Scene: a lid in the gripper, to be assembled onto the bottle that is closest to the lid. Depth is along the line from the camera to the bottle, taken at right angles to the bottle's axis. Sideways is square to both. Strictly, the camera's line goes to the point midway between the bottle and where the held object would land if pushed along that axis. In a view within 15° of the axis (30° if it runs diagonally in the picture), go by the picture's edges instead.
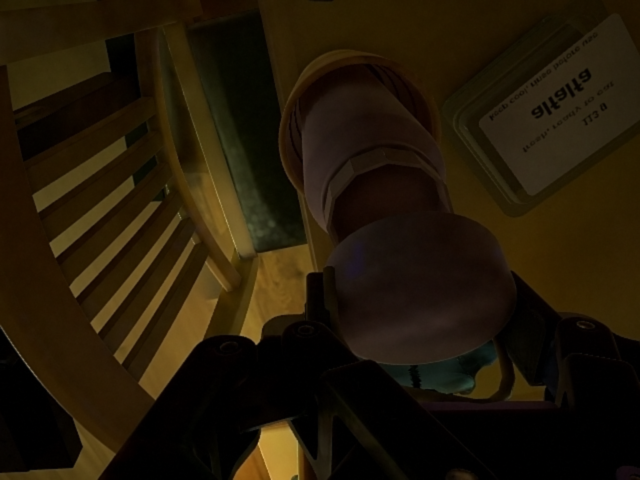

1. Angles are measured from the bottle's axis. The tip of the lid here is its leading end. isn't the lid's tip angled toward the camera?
yes
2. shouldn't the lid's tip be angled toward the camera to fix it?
no
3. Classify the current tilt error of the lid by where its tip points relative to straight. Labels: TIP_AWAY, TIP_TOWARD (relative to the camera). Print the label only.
TIP_TOWARD
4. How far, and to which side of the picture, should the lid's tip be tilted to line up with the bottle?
8° to the left
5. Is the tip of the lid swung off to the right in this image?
Yes.
